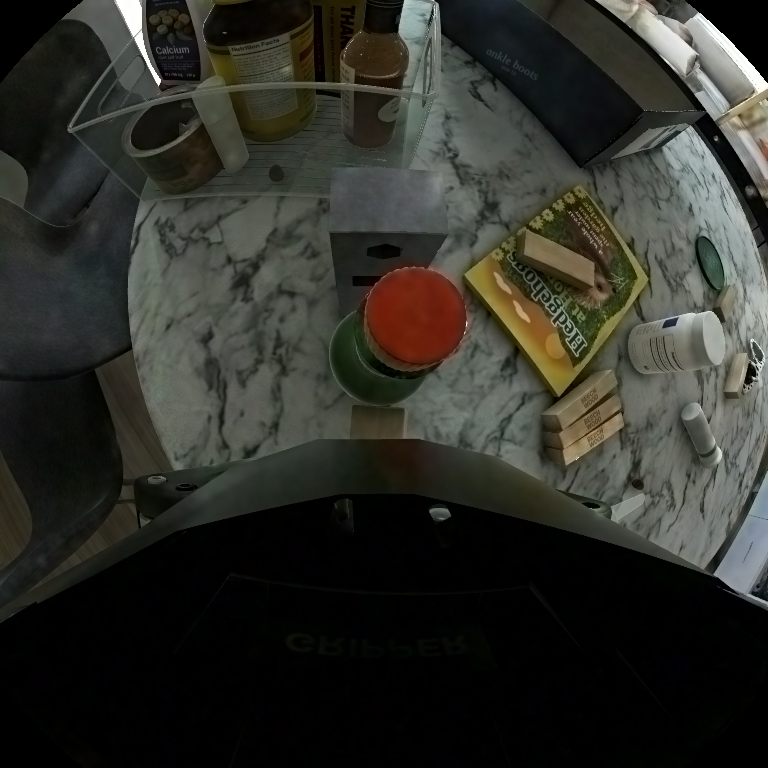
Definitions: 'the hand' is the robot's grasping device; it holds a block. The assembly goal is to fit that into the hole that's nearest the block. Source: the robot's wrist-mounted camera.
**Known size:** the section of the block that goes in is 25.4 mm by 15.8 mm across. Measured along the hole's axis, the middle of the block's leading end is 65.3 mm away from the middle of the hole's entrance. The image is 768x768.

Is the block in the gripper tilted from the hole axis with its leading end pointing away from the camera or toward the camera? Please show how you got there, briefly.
If it were straight, the block would be seen about 93° from end-on
It's seen about 82° from end-on
Its tail end leans 93 - 82 = 11° toward the camera, so its leading end points away from the camera
So: away

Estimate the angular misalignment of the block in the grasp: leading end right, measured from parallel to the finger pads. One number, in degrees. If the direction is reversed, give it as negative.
1

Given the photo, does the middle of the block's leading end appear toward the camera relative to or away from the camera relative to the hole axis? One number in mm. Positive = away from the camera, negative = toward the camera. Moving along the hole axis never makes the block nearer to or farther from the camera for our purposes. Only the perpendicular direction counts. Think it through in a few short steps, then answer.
Leading end at [380, 408], hole at [377, 281]
Gap along the axis ≈ 65.3 mm
Pushed straight in, it lands at [377, 278]
Its miss has a component of 2.9 px toward the camera
Scale that way ≈ 0.63 px/mm
Offset = 2.9 / 0.63 = 4.6 mm
So: -4.6

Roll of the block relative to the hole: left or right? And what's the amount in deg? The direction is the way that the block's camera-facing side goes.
left, 15°

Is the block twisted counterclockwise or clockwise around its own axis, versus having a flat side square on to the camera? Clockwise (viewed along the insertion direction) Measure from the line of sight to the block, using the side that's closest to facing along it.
counterclockwise
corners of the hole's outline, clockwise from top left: [352, 276], [404, 276], [399, 286], [352, 286]
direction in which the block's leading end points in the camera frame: [0.08, -0.98, 0.21]
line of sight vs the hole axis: 71°
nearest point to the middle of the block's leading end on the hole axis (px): [380, 407]
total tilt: 12°
